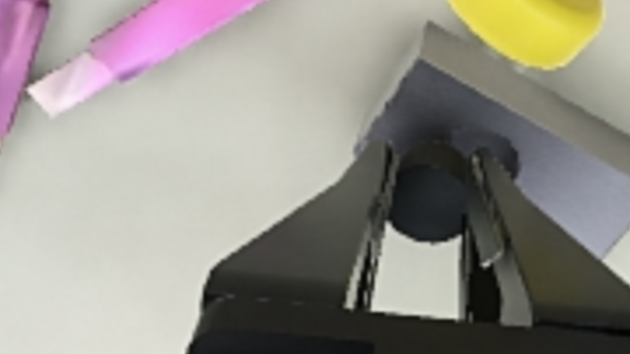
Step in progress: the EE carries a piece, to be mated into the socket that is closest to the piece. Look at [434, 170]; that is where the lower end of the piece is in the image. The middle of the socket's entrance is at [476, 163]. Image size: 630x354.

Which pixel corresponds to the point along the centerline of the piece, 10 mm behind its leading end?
[428, 199]
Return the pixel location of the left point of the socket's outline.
[432, 155]
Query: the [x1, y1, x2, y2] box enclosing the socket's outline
[432, 127, 519, 198]
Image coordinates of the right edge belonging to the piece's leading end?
[472, 177]
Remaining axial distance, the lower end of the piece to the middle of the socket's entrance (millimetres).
2.8 mm
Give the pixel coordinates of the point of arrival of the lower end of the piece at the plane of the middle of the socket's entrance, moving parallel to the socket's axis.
[436, 162]
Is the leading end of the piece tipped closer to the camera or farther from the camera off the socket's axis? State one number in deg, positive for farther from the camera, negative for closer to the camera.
0
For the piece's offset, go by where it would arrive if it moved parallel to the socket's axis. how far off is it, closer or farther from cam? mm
farther, 1.8 mm
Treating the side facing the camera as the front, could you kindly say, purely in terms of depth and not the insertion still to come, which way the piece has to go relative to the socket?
Toward the front
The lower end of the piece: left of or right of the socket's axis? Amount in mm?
9.9 mm left
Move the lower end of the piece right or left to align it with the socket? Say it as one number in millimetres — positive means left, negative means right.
-9.9
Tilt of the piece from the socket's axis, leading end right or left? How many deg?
1 degree right
